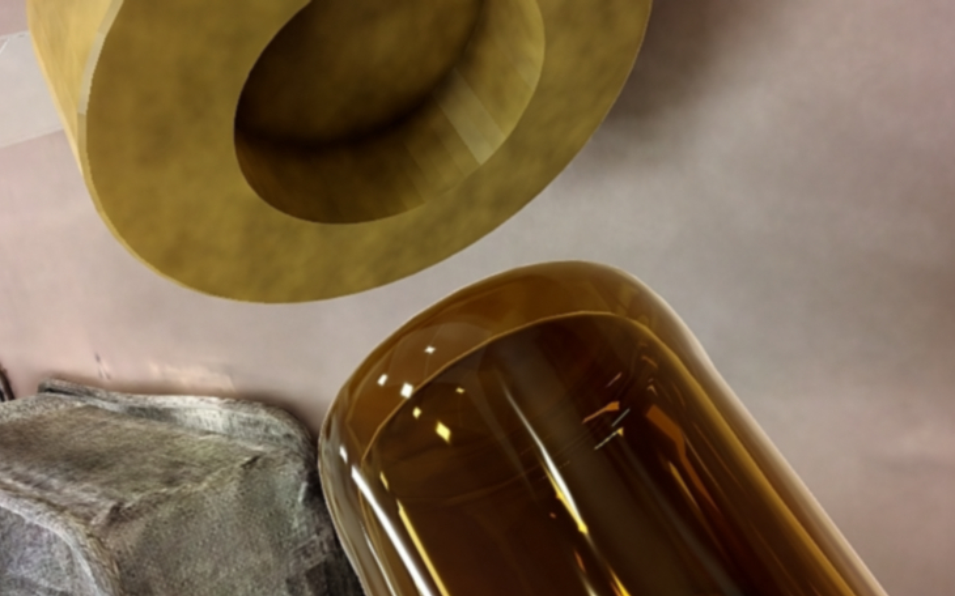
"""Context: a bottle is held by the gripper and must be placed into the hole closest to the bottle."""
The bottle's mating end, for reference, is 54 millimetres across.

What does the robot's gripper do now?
Swing the bottle's back end 5° away from the viewer, pivoting on its leading end. Shift the bottle 11.0 mm to the right and 3.1 mm toward the viewer. Then slide it straight in.
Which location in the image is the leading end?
(484, 378)
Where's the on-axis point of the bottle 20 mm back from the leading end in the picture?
(551, 495)
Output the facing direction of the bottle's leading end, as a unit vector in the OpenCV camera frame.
[-0.43, -0.72, 0.54]
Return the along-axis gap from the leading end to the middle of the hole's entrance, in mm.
47.8 mm
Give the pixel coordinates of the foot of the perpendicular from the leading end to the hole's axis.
(546, 328)
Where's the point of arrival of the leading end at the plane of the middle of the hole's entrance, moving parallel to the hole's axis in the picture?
(348, 151)
